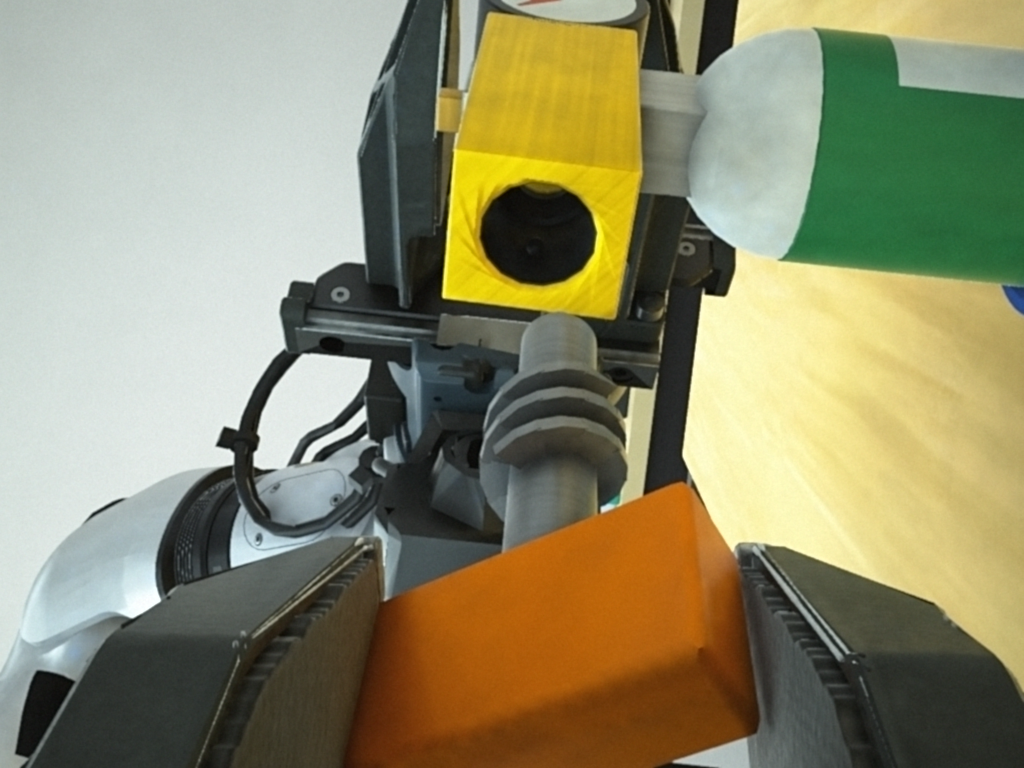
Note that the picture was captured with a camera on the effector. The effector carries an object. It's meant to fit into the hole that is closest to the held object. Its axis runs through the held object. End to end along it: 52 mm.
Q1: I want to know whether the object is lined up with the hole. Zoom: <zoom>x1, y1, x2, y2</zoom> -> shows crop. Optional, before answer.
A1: <zoom>280, 30, 820, 570</zoom>
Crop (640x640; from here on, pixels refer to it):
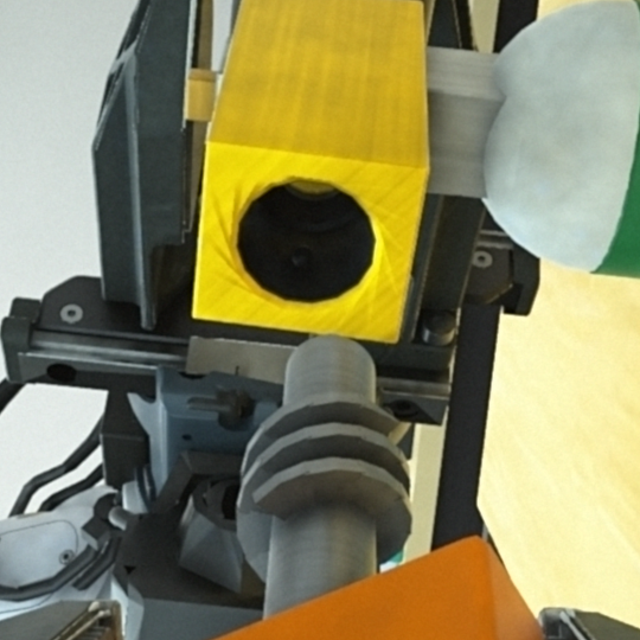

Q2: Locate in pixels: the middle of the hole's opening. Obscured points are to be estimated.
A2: (304, 245)

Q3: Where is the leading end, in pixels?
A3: (331, 345)

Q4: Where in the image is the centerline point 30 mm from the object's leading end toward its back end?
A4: (321, 586)

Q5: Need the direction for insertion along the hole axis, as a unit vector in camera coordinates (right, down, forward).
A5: [0.06, -0.60, 0.80]

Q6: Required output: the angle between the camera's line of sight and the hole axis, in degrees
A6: 30 degrees

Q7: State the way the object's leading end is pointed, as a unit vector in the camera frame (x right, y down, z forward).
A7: [0.06, -0.56, 0.83]

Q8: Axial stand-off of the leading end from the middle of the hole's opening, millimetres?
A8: 18.9 mm

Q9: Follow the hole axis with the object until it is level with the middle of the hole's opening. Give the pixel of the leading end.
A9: (337, 230)

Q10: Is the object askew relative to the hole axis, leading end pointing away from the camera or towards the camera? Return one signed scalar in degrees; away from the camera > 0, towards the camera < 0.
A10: 3

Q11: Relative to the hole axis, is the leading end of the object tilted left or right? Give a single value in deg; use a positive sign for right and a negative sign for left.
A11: 0

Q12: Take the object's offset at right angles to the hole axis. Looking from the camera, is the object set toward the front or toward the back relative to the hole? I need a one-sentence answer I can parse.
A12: It is set toward the front.

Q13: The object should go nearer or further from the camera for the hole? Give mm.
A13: Further, 1.8 mm.

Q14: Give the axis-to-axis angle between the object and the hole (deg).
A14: 3 degrees
